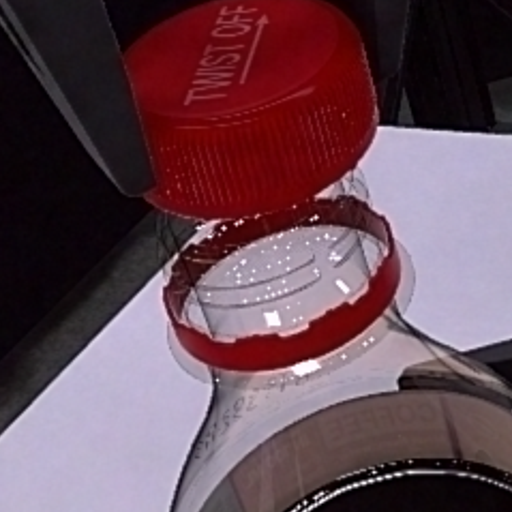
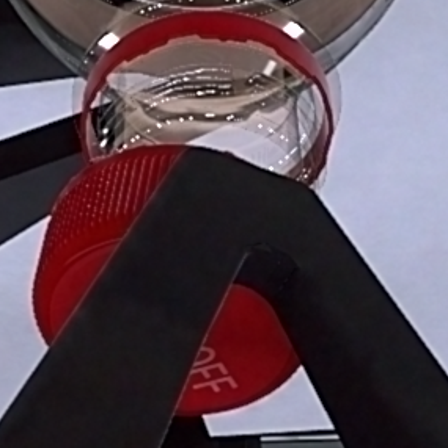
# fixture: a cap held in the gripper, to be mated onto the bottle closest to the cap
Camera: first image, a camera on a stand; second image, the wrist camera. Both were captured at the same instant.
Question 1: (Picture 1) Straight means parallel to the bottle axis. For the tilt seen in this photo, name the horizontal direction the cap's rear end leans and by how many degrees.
Right, 3°

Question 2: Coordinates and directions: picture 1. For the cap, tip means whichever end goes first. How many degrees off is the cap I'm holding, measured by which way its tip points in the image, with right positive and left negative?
-3°

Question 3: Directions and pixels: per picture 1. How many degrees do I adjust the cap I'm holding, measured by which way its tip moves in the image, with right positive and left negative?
3°

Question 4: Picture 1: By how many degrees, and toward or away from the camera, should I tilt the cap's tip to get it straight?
7 degrees, toward the camera.

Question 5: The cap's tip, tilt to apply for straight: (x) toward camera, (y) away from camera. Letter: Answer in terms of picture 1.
x

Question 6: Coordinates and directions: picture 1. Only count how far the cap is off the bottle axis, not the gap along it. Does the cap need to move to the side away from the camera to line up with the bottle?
Yes

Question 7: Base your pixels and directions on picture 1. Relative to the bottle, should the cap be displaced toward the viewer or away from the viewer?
Away from the viewer

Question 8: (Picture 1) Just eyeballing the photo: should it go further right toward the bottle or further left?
It should go further left.
